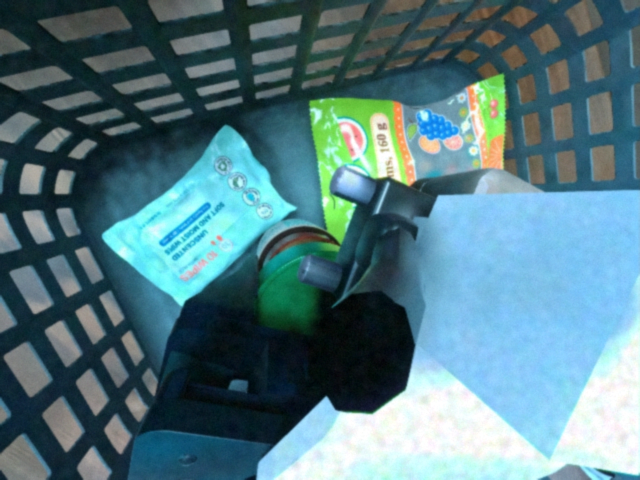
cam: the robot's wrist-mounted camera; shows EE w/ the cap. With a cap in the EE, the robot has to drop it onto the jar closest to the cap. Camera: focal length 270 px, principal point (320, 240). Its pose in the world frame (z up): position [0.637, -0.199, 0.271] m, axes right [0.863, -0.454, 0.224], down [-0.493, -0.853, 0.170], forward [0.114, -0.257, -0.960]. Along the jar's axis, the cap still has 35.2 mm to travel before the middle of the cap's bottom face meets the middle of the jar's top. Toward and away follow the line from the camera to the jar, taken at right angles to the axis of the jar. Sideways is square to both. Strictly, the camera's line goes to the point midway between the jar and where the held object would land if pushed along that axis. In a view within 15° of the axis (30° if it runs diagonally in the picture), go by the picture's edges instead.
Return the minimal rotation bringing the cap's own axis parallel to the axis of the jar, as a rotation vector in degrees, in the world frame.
[0, 0, 0]
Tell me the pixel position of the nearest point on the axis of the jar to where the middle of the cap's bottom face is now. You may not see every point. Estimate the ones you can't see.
(322, 303)
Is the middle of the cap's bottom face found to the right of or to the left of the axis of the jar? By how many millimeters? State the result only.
left, 4.4 mm
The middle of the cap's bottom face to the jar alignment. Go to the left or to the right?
right
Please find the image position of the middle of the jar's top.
(309, 281)
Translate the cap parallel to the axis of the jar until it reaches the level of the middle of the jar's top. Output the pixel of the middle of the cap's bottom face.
(303, 284)
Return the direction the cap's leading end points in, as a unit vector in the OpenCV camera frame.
[-0.23, -0.16, 0.96]
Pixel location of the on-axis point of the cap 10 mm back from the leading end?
(318, 315)
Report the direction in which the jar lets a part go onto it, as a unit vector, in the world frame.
[0.00, 0.00, -1.00]
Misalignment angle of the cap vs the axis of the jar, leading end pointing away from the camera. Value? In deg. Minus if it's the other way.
0
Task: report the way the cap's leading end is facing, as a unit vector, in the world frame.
[-0.01, -0.01, -1.00]
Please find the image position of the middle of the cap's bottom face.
(314, 306)
